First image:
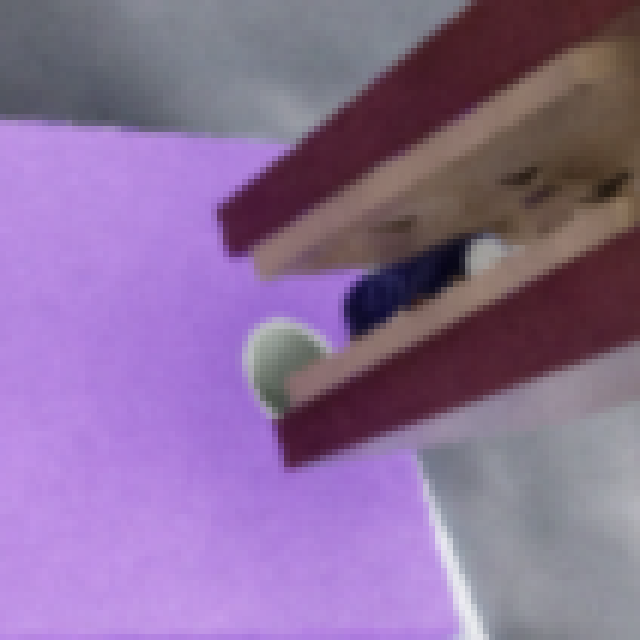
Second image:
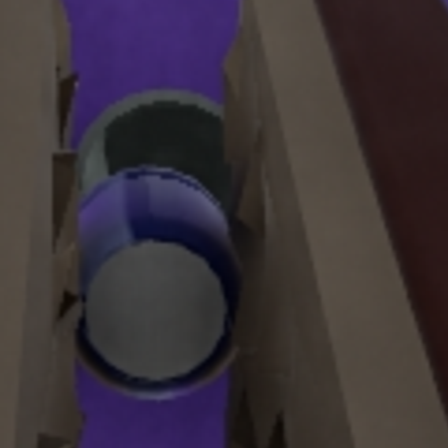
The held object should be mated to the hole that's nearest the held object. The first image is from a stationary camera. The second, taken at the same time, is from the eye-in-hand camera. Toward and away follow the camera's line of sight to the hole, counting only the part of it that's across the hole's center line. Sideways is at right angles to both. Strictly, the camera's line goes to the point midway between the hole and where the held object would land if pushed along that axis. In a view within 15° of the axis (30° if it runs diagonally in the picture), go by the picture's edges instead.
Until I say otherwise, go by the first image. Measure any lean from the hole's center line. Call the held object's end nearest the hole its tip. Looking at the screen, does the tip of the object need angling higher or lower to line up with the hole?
Lower
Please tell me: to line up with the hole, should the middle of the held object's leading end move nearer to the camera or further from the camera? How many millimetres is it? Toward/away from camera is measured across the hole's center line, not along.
0 mm
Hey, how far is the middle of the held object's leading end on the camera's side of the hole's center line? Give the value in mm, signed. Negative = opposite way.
0
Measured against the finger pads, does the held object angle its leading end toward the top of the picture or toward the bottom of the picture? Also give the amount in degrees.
Hard to tell from this view: somewhere between 25.0 degrees up and 5.0 degrees down. I'd look again from closer, or from another side.
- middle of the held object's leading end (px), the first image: [373, 324]
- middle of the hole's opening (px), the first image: [296, 376]
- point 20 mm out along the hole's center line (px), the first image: [478, 247]
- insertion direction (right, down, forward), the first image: [-0.54, 0.44, 0.71]
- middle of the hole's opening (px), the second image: [169, 186]
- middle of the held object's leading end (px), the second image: [148, 245]
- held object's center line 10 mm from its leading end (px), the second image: [154, 304]
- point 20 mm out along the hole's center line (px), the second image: [105, 342]
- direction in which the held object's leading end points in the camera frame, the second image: [0.01, -0.09, 1.00]
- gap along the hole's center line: 9 mm
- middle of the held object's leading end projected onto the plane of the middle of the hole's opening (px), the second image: [172, 186]
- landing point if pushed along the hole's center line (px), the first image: [297, 378]
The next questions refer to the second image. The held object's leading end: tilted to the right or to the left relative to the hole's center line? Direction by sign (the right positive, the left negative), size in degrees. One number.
-5.3
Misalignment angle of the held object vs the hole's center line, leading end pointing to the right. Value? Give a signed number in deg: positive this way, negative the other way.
-5.3
